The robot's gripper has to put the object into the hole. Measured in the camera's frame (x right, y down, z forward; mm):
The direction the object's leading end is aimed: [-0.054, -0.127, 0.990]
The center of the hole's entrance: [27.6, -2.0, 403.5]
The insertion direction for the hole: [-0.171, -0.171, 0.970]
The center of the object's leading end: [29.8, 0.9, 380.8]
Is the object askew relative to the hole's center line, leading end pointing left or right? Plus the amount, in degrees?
right, 7°

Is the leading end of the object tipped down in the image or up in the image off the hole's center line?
down

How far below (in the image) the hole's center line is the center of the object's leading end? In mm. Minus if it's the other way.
-1.1

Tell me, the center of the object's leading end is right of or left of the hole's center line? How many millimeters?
left, 1.7 mm
